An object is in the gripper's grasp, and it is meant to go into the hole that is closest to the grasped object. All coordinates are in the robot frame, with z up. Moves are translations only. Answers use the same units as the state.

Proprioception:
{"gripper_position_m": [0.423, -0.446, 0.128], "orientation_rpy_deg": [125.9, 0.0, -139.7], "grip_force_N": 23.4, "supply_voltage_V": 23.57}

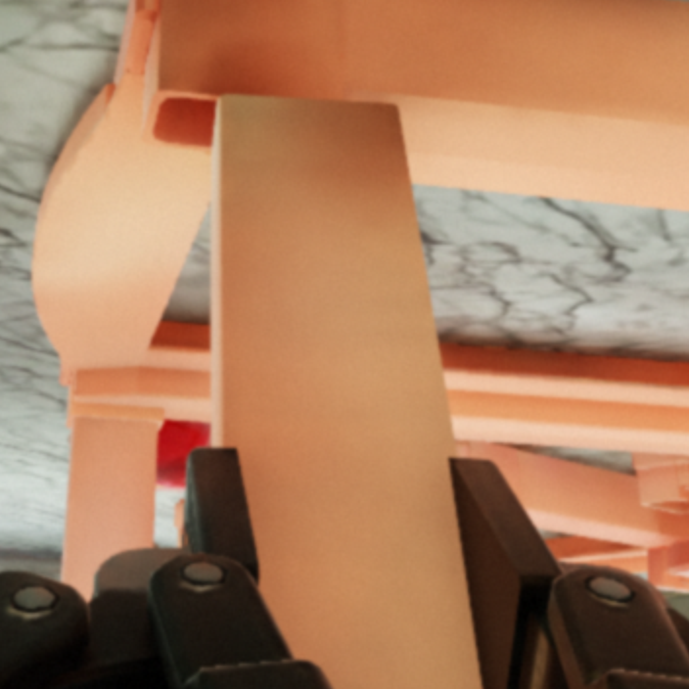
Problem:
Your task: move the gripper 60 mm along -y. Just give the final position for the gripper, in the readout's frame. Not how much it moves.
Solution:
[0.423, -0.506, 0.128]
